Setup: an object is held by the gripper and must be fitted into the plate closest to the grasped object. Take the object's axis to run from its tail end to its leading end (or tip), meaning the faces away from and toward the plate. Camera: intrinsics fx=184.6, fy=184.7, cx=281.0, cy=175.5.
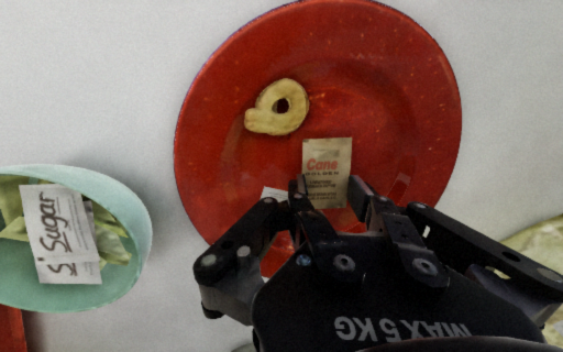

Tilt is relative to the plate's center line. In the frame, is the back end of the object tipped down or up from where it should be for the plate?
up

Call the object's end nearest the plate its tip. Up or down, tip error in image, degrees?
Down 9°

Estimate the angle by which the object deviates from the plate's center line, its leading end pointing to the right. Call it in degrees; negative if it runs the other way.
+11

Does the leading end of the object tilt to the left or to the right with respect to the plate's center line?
Right

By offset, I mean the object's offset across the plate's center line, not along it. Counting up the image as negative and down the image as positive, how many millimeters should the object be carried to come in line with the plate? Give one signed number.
+8.7 mm

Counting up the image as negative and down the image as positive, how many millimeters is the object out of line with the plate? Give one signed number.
-8.7 mm

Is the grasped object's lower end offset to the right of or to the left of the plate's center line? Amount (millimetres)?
Left, 5.4 mm

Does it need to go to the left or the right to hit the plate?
right

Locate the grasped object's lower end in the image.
(325, 174)

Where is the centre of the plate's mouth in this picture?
(326, 179)

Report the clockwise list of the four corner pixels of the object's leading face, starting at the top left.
(302, 137), (352, 137), (345, 209), (300, 208)

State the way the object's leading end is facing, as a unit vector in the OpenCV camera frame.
[0.06, -0.23, 0.97]

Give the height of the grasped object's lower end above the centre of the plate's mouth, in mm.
9.5 mm

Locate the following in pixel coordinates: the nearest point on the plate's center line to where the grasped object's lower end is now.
(330, 183)

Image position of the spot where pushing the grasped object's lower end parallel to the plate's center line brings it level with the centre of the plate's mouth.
(321, 170)
